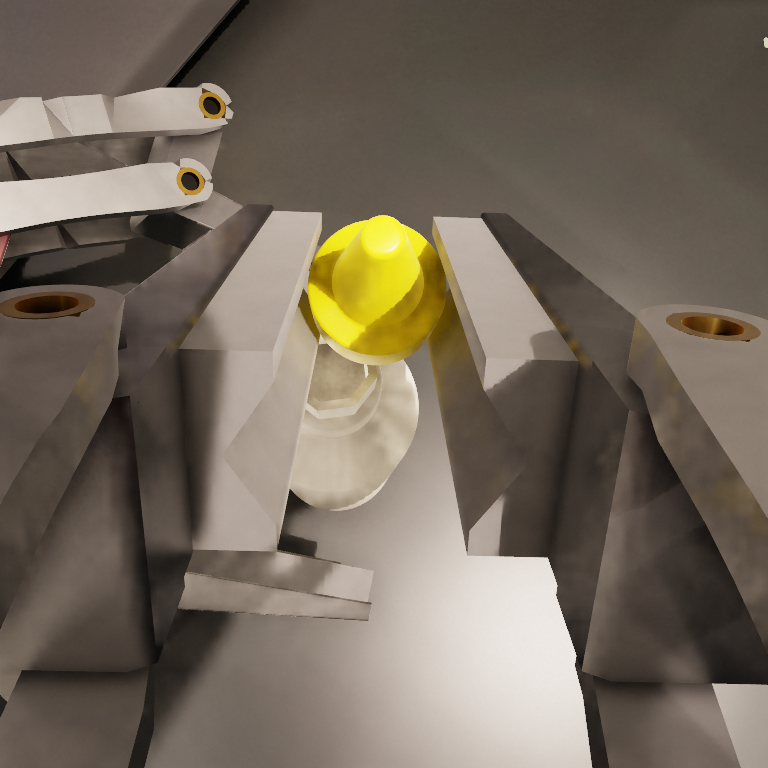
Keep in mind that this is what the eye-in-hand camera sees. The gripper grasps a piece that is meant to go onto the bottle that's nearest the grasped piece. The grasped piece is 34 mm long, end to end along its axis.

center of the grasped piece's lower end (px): [375, 303]
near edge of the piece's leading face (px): [372, 366]
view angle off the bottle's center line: 13.1°
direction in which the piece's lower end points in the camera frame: [-0.04, 0.12, 0.99]
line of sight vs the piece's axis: 13.0°

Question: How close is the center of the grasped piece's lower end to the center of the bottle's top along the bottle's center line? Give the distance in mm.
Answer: Hard to tell from nearly end-on: about 0 to 12 mm. A look from the side would help.
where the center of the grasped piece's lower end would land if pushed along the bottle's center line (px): [374, 312]
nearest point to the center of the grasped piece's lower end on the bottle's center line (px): [329, 357]

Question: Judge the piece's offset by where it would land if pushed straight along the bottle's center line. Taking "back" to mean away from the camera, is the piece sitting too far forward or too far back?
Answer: too far back

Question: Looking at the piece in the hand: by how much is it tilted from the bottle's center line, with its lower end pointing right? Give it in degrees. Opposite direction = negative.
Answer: 0.8

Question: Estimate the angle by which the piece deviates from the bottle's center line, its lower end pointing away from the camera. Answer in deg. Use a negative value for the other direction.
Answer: 4.9
